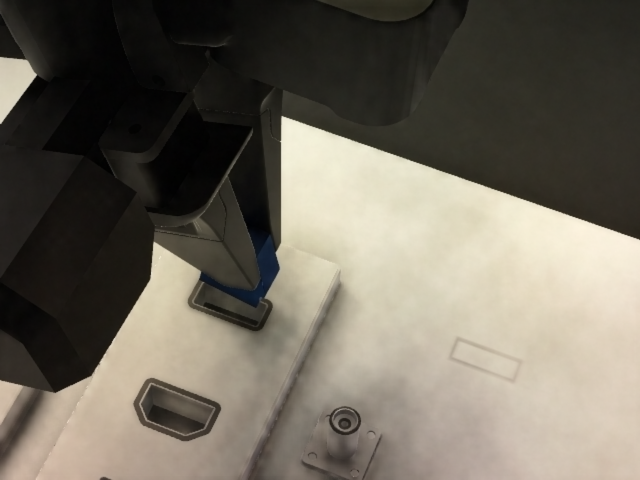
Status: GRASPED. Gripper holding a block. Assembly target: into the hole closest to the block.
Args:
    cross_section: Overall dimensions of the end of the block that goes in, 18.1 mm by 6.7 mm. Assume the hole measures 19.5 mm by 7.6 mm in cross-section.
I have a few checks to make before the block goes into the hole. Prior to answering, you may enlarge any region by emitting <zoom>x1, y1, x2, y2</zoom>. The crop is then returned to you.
<zoom>150, 200, 290, 340</zoom>
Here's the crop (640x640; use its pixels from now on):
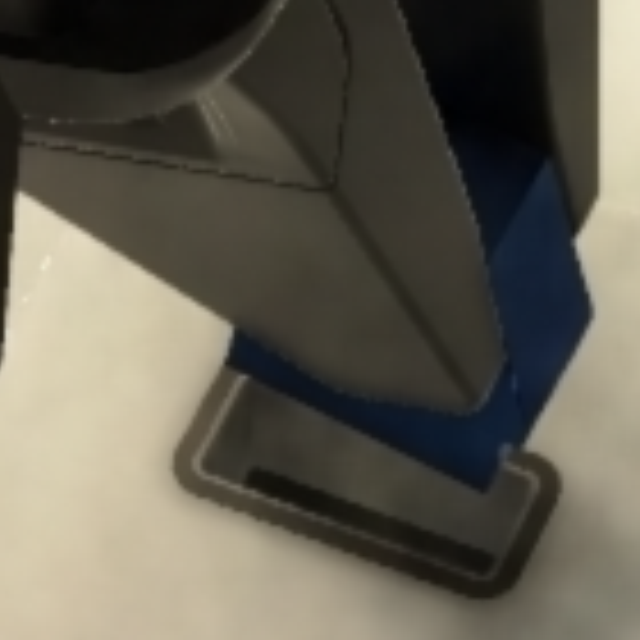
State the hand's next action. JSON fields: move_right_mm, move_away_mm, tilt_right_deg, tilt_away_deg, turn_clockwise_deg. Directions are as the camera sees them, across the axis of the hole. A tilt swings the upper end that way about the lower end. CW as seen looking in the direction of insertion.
{"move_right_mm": -0.7, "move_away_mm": -3.0, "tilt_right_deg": -9, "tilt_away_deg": 3, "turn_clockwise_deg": -2}
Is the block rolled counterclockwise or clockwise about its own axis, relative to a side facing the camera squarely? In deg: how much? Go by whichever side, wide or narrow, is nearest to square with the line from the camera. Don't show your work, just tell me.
10.8° clockwise
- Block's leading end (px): (378, 388)
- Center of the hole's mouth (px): (366, 474)
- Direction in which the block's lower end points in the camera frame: [-0.20, 0.51, 0.84]
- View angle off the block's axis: 30.6°
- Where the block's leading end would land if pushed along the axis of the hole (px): (378, 433)
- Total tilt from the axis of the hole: 9.3°
